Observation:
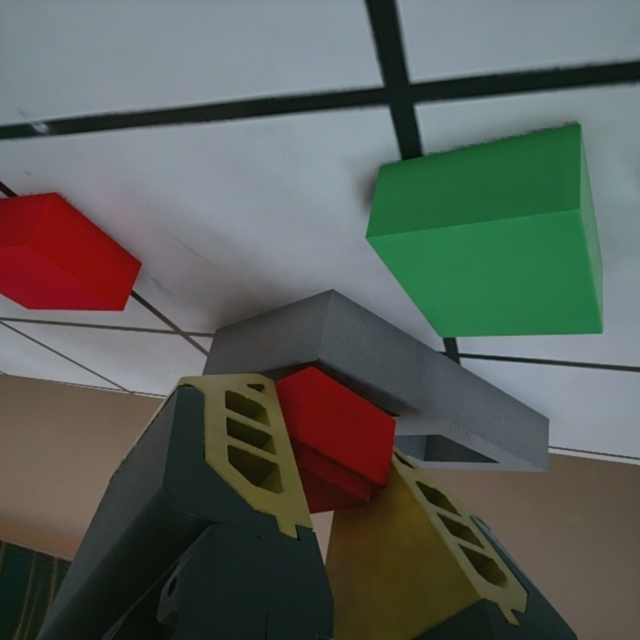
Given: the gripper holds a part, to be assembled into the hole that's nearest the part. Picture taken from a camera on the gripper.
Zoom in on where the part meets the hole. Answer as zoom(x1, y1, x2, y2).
zoom(110, 200, 490, 580)
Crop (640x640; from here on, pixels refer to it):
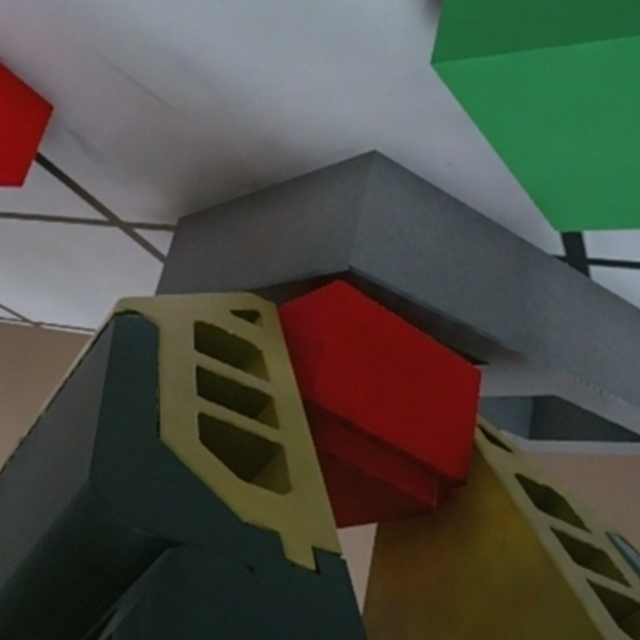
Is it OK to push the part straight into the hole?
No. Tilt the part's back end 13° away from the viewer, pivoting on its leading end. Move the part 19 mm away from the viewer. Then guide it straight in.
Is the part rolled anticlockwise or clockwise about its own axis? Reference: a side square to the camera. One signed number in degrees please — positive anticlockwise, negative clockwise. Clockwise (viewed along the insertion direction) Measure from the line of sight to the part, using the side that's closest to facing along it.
-36
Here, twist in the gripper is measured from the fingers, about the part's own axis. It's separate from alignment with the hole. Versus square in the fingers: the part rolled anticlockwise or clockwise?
clockwise
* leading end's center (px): (349, 351)
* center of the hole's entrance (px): (353, 339)
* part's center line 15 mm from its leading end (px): (330, 436)
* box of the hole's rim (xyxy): [223, 294, 491, 372]
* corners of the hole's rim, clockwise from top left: (223, 314), (342, 294), (491, 364), (362, 372)
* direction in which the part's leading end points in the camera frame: [0.19, -0.78, 0.59]
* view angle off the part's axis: 63°
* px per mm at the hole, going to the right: 5.3
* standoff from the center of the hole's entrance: 7 mm
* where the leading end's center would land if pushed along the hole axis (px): (357, 311)
